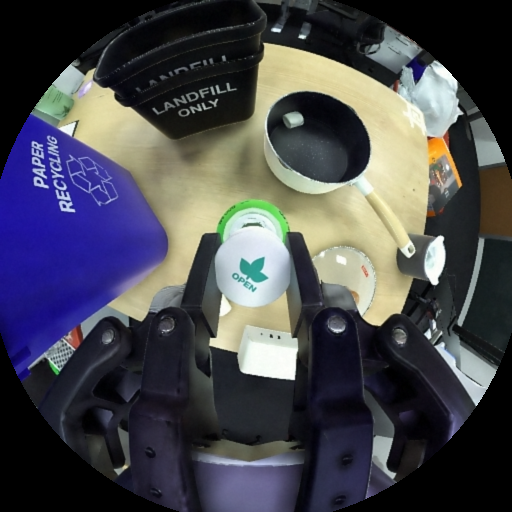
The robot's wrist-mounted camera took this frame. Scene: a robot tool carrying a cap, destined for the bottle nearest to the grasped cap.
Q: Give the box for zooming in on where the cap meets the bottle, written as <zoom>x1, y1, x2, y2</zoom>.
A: <zoom>200, 210, 320, 330</zoom>
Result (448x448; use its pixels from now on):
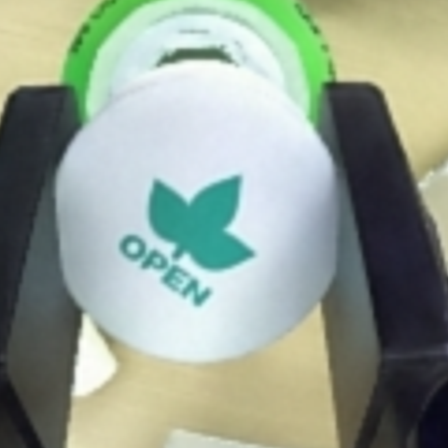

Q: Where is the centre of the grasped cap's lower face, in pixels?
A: (200, 179)

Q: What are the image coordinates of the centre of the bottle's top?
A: (196, 110)

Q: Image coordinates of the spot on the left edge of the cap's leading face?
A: (82, 179)

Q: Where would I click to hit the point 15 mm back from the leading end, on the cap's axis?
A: (197, 212)

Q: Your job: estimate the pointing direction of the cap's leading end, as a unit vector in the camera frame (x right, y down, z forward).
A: [0.01, -0.21, 0.98]

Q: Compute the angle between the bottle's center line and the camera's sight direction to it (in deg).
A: 3°

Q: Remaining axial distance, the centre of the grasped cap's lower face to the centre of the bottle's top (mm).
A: Unclear when looking along the axis: about 11 to 22 mm. A side view would help.

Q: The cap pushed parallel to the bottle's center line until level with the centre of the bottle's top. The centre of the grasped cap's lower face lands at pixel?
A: (201, 161)

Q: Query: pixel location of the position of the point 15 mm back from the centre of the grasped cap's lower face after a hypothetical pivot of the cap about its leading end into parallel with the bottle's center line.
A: (199, 202)

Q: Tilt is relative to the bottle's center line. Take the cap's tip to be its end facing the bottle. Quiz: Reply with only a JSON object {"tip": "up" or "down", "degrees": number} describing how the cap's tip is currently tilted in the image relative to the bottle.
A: {"tip": "up", "degrees": 4}

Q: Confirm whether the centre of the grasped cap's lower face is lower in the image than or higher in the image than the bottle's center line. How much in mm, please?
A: lower, 7.7 mm

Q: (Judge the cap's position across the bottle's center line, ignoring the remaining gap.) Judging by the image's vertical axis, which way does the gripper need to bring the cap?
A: Up
